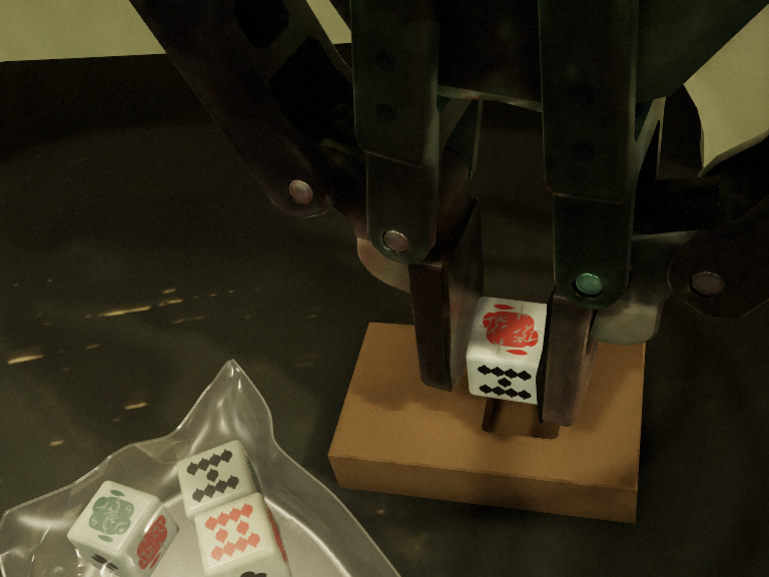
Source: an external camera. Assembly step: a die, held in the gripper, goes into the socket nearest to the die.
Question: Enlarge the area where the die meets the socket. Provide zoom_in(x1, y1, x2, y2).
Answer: zoom_in(400, 320, 600, 520)
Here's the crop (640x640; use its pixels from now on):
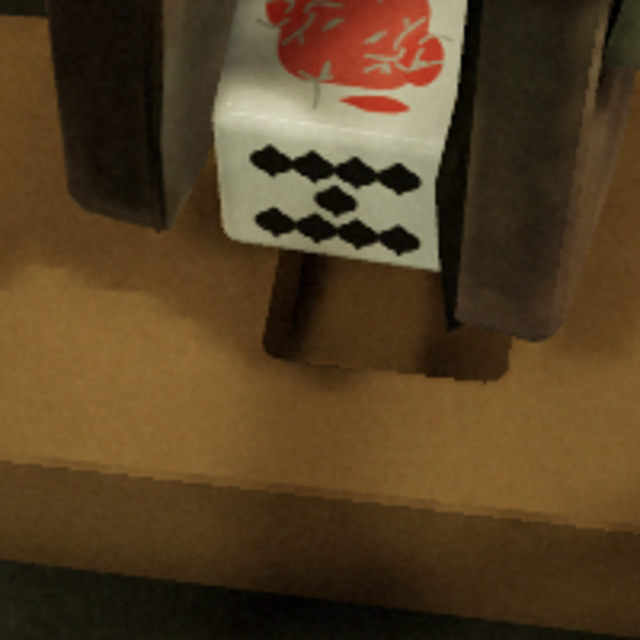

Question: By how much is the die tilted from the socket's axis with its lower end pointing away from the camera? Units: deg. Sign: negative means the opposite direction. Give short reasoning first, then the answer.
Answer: If it were straight, the die would be seen about 38° from end-on
It's seen about 32° from end-on
Its upper end leans 38 - 32 = 6° towards the camera, so its lower end points away from the camera
Answer: 6

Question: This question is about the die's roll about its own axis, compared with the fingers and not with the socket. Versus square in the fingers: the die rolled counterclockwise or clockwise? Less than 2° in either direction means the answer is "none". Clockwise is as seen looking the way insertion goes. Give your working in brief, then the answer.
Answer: Across its lower end, its midline runs from (241, 147) to (474, 178)
Square in the fingers, that would run from (246, 131) to (469, 194)
So it's rolled about 10° counterclockwise
Answer: counterclockwise

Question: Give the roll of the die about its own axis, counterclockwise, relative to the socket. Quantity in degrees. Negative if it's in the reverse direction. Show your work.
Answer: Across its lower end, its midline runs from (241, 147) to (474, 178)
Matched to the socket, that would run from (241, 149) to (474, 175)
So it's rolled about 1° clockwise
Answer: -1

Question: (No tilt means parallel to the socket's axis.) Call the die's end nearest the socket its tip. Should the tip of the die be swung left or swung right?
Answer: It should be swung right.

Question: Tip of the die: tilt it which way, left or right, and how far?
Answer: 2° to the right

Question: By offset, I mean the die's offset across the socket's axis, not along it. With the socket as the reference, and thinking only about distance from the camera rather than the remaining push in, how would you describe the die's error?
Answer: Closer to the camera than the target

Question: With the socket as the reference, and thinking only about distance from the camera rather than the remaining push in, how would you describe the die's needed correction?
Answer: Further from the camera

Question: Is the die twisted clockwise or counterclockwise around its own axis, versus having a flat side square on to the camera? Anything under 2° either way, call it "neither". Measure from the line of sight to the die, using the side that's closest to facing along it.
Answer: clockwise

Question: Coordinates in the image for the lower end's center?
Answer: (356, 162)

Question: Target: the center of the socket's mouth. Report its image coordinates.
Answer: (397, 269)

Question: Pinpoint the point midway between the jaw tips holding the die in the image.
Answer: (347, 166)

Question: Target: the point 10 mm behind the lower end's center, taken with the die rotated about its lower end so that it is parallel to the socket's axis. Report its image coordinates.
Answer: (346, 69)

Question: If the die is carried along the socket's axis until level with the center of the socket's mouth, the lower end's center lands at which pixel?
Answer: (370, 290)

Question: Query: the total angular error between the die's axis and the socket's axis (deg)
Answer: 6
